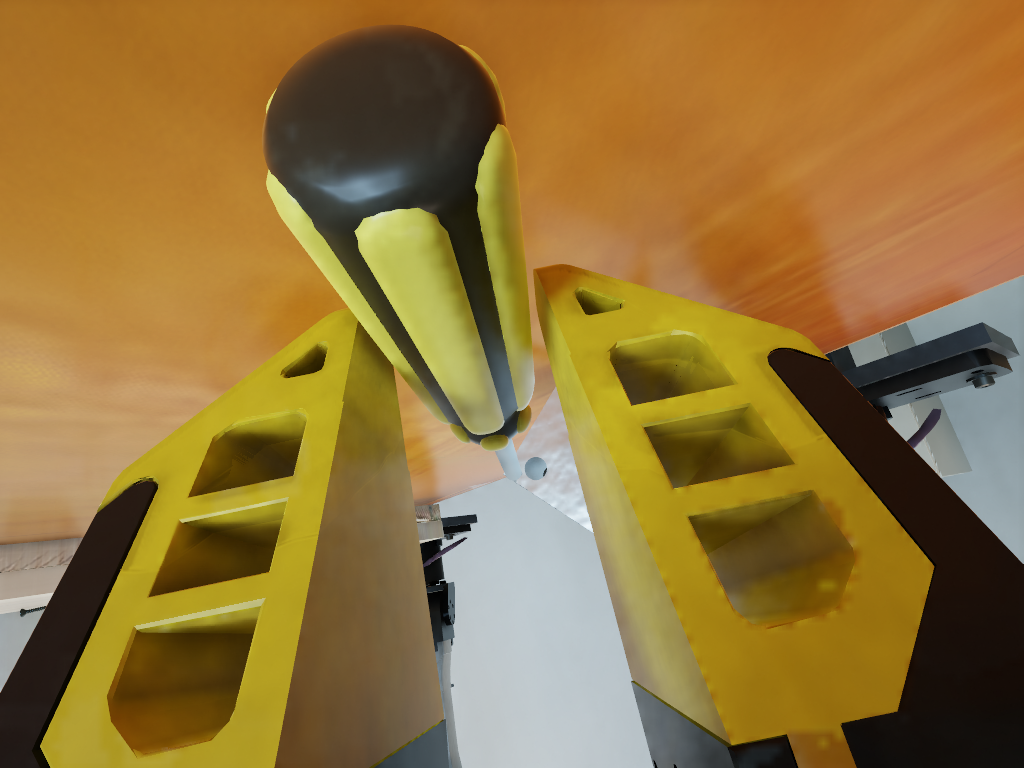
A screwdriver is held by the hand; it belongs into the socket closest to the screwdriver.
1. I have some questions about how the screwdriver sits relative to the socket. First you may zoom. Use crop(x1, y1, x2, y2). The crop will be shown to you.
crop(460, 420, 580, 540)
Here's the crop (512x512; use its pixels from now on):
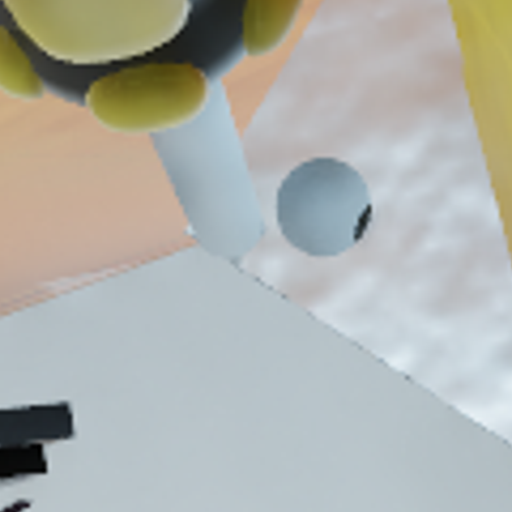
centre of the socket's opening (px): (323, 207)
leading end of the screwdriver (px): (239, 253)
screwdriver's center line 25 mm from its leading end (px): (216, 192)
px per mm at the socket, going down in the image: 10.4
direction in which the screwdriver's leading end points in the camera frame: [0.08, 0.34, 0.94]
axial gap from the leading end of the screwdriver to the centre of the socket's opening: 30 mm
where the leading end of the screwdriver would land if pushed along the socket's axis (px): (327, 280)
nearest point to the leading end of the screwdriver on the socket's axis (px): (234, 170)
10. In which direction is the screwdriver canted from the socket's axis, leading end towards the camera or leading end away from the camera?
away
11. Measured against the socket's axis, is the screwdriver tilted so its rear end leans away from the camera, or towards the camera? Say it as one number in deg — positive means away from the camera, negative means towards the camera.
-10
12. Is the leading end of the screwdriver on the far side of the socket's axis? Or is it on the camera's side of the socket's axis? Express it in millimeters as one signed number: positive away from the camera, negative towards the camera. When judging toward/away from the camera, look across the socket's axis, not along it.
-3
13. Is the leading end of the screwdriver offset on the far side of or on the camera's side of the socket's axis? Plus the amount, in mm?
3 mm to the camera's side
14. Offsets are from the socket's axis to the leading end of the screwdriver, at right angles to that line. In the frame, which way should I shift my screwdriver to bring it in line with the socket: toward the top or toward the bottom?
top
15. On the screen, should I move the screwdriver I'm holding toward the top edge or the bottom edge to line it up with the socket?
top
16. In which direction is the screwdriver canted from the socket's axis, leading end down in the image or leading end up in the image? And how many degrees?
9° down
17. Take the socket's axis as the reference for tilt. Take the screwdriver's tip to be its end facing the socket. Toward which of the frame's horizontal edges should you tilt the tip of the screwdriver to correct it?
Toward the top edge
